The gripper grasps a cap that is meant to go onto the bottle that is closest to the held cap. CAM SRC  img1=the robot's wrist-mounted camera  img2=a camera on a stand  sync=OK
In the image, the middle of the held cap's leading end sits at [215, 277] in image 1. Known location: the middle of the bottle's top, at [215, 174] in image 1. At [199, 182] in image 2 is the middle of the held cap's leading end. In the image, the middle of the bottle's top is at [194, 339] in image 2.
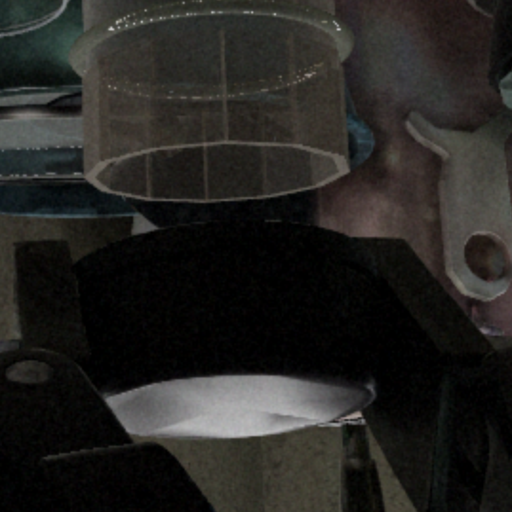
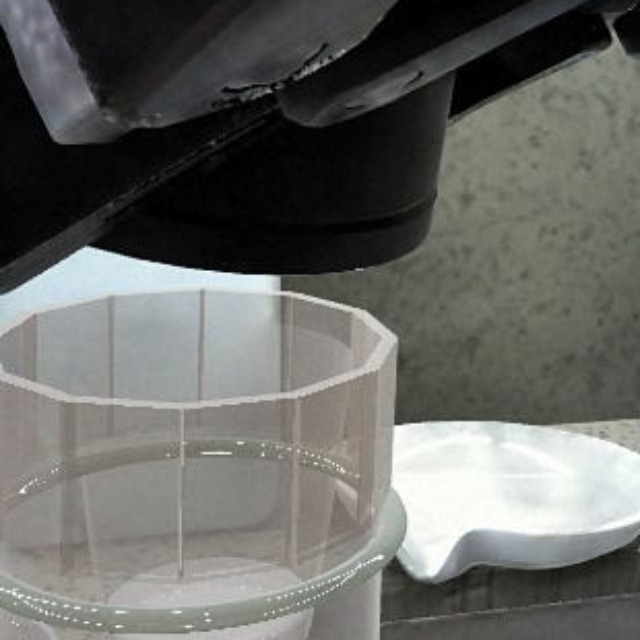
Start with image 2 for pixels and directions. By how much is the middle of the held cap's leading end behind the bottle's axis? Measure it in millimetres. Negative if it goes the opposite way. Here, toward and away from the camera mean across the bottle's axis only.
0.6

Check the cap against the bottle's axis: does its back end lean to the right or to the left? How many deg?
9° right

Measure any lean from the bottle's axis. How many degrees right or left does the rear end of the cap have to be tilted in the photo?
9° left.

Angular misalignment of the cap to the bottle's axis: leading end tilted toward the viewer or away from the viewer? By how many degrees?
8° away

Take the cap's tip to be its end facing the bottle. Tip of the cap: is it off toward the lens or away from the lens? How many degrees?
Away from the lens, 8°
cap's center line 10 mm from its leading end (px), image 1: [222, 350]
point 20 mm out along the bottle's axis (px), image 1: [221, 321]
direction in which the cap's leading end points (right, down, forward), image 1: [-0.02, -0.91, 0.41]
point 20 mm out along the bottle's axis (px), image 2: [198, 117]
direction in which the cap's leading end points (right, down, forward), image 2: [-0.25, 0.94, 0.24]
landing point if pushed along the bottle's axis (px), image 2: [196, 337]
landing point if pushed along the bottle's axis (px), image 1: [211, 175]
